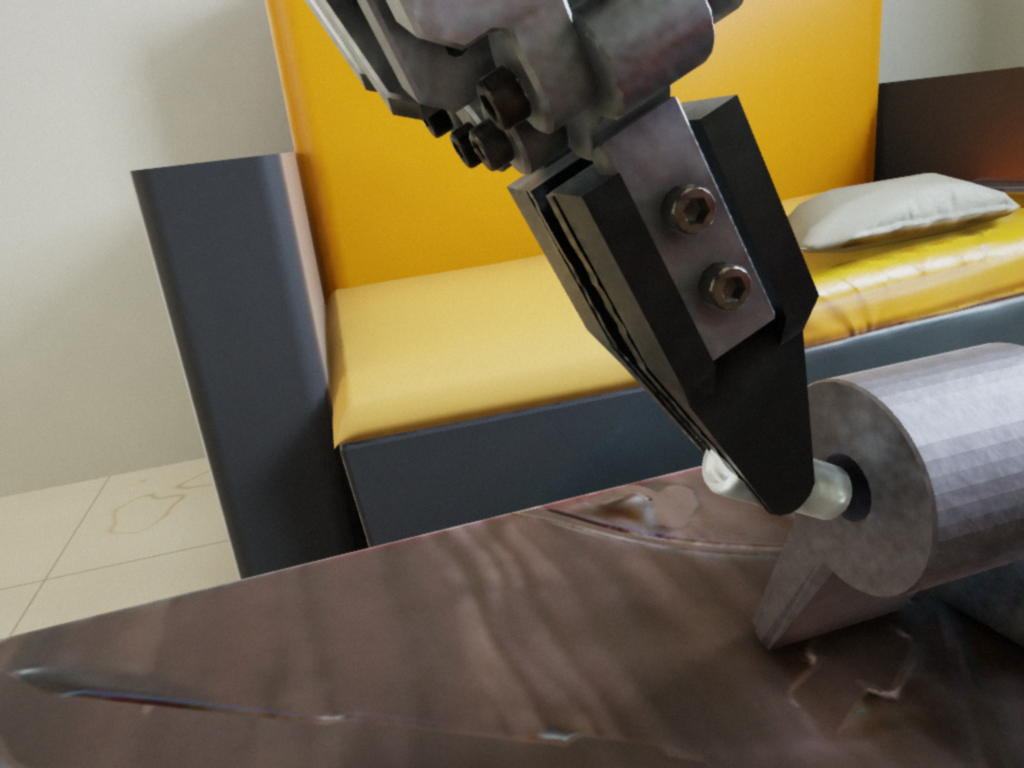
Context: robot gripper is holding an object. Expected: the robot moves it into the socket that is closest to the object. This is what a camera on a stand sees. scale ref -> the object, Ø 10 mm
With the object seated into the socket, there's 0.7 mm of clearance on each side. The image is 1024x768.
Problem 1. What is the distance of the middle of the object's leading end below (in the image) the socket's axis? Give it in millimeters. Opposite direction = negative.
0
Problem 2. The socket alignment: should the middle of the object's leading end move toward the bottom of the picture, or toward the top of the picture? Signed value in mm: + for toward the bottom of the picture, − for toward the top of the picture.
0
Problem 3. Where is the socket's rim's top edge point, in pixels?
[833, 453]
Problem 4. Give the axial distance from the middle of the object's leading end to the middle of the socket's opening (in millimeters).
3 mm
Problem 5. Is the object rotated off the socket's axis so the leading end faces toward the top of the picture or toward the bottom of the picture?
down
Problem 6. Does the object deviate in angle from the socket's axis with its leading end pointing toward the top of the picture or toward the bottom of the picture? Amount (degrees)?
down, 23°
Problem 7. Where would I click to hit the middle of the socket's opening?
[845, 487]
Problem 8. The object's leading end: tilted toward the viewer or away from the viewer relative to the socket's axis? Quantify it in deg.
away, 16°
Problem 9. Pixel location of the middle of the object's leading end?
[833, 493]
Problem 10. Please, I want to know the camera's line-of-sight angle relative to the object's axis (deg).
46°
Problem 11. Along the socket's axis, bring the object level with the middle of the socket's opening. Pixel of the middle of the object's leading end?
[848, 489]
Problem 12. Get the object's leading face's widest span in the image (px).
55 px
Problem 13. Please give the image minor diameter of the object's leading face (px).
42 px
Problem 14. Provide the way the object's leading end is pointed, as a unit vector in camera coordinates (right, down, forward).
[0.90, 0.27, 0.33]
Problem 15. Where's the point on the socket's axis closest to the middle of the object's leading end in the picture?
[830, 491]
